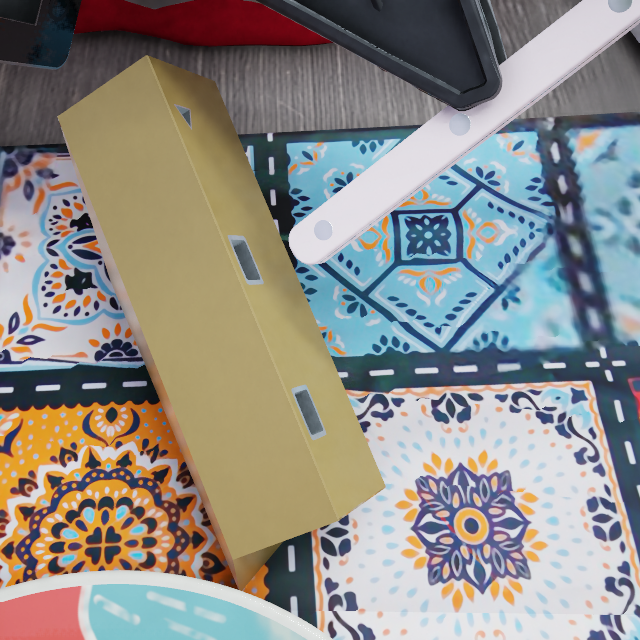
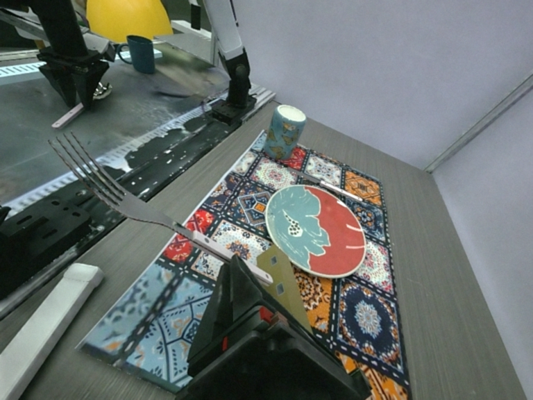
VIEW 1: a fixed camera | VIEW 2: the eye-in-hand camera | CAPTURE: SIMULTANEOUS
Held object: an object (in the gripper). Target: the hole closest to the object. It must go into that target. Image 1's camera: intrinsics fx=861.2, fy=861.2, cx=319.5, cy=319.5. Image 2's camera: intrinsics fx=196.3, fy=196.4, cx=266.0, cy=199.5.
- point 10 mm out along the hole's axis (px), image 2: (275, 285)
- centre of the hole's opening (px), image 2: (280, 288)
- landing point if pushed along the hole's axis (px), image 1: (257, 274)
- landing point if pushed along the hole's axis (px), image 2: (277, 286)
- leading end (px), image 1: (298, 253)
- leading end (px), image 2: (270, 281)
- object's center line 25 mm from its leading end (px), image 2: (257, 273)
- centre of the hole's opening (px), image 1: (245, 259)
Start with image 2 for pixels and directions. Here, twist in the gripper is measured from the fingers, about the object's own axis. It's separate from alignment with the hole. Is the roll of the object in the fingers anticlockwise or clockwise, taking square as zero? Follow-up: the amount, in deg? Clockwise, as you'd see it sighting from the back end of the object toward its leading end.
clockwise, 4°
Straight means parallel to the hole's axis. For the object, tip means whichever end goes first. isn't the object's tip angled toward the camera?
no
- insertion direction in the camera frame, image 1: [-0.83, 0.40, 0.39]
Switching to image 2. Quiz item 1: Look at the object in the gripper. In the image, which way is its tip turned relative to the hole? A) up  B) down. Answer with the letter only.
A
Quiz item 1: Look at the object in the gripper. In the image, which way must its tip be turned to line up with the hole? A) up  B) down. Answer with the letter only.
B
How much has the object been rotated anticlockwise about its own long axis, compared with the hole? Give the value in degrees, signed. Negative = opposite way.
3
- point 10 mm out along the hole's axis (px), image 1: (274, 244)
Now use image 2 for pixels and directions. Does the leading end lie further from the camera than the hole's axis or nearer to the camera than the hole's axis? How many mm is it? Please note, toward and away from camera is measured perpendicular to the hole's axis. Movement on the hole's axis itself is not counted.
further, 5.7 mm
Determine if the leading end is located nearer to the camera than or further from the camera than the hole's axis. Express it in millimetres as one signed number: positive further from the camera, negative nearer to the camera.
5.7
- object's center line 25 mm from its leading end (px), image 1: (367, 200)
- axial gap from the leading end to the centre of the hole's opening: 14.1 mm
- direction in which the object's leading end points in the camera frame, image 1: [-0.75, 0.54, 0.37]
